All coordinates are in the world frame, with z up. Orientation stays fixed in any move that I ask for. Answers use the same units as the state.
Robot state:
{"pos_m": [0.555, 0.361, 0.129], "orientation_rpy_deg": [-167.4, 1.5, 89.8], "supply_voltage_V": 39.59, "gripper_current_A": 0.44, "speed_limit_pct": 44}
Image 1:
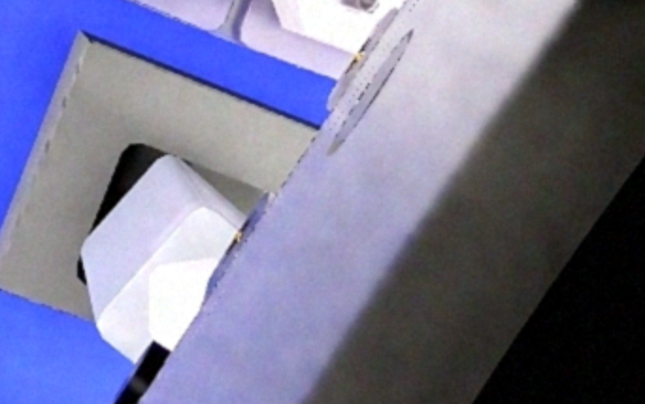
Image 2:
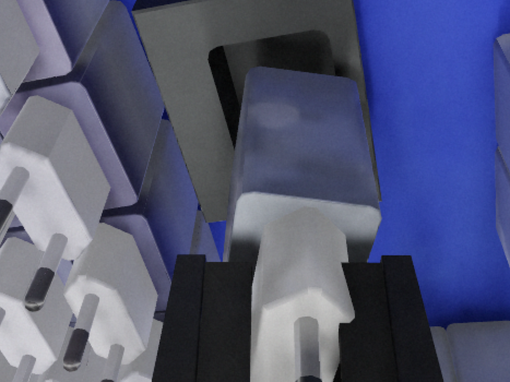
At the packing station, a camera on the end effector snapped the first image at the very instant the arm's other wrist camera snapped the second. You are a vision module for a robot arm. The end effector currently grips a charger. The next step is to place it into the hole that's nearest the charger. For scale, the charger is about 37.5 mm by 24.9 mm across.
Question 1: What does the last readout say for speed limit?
44%
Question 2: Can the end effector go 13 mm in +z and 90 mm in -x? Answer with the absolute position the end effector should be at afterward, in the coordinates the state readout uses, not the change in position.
[0.465, 0.361, 0.142]
